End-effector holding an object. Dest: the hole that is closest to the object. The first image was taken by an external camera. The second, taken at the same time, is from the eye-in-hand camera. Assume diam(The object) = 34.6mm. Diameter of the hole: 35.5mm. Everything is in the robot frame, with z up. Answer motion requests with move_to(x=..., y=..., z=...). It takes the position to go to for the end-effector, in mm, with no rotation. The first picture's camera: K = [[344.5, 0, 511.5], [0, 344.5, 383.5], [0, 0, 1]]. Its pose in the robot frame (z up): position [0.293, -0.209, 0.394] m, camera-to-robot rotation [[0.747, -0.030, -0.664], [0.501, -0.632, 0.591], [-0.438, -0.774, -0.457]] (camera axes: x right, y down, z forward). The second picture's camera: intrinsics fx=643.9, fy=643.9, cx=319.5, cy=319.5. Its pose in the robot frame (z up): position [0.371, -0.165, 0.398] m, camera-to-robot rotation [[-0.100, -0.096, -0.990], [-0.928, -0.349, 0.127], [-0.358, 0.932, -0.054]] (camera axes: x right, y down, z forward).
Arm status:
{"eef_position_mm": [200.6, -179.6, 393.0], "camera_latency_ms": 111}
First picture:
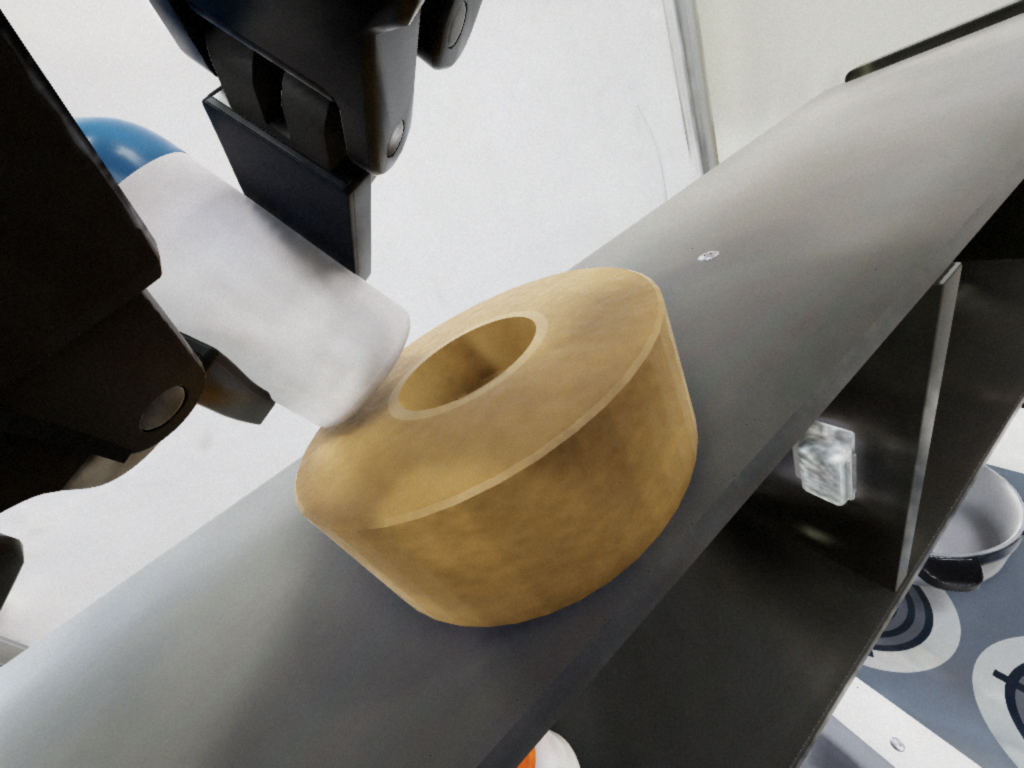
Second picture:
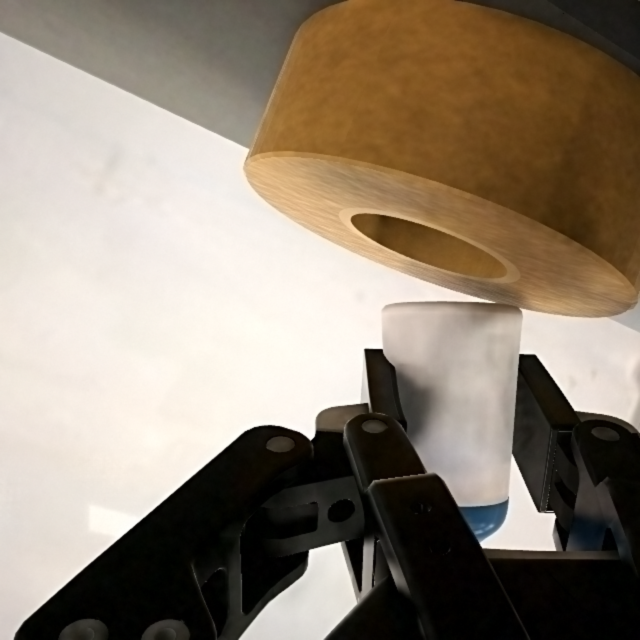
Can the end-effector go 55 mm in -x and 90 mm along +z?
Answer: move_to(x=145.6, y=-179.6, z=483.0)

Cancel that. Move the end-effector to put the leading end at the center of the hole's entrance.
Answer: move_to(x=223.3, y=-169.4, z=386.2)
